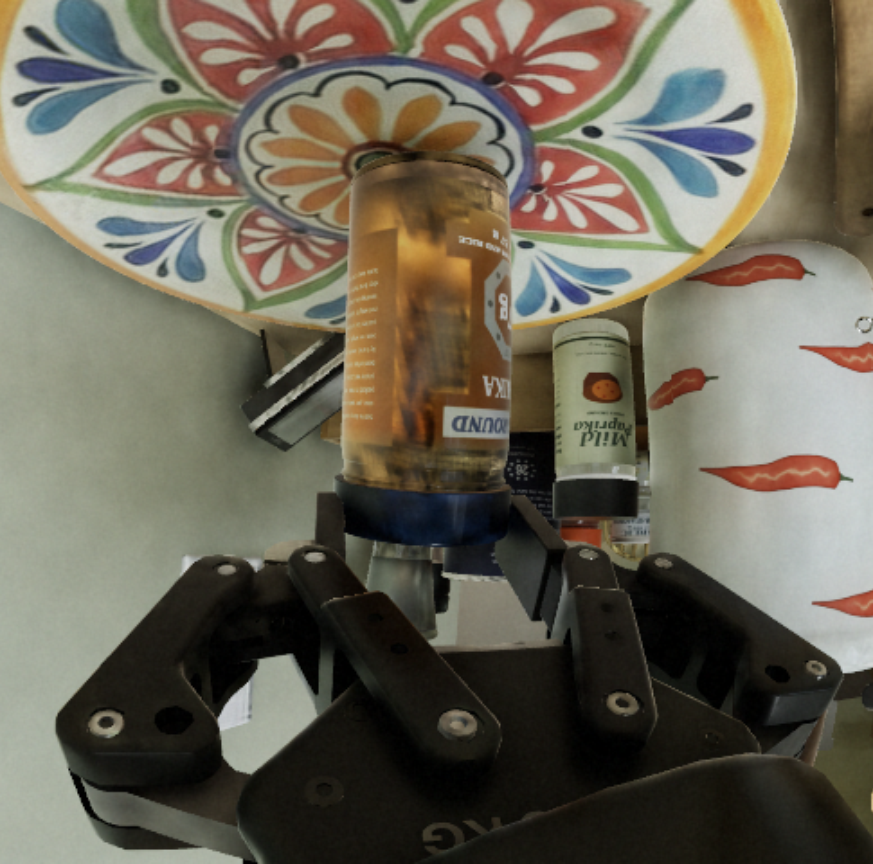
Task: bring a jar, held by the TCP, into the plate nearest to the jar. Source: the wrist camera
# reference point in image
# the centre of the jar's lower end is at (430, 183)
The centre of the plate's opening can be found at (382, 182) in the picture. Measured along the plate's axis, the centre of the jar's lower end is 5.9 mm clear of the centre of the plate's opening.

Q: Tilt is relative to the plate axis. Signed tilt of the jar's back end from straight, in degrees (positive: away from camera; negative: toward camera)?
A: +13°

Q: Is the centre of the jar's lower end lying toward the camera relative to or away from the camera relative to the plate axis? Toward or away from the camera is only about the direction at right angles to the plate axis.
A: Toward
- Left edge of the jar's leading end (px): (351, 181)
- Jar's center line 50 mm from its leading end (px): (427, 338)
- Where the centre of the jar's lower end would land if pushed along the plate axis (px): (429, 169)
